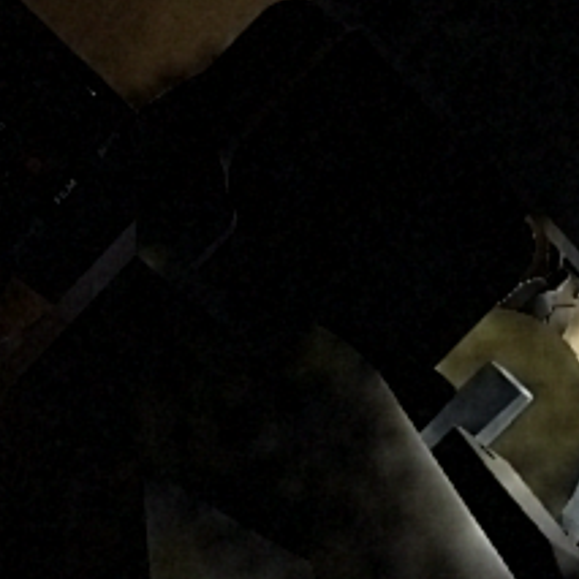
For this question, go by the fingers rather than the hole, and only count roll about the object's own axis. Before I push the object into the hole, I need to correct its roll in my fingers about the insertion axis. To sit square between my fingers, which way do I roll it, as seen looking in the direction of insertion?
Clockwise

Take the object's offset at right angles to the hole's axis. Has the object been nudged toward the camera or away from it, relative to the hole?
Away from it

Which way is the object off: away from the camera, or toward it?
away

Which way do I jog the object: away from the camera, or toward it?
toward

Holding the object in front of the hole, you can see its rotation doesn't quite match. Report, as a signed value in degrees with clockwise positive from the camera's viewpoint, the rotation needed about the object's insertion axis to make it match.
+5 degrees

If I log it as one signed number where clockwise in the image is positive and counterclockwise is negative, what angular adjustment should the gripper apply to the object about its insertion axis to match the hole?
5°

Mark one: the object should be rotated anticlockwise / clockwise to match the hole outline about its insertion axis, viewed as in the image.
clockwise

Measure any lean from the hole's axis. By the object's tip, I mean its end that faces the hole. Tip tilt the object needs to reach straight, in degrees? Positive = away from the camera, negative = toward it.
+10°

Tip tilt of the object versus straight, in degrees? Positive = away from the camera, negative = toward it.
-10°

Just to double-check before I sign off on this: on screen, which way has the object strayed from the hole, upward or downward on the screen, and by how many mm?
Downward, 9.3 mm

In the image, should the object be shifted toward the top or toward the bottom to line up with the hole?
Toward the top
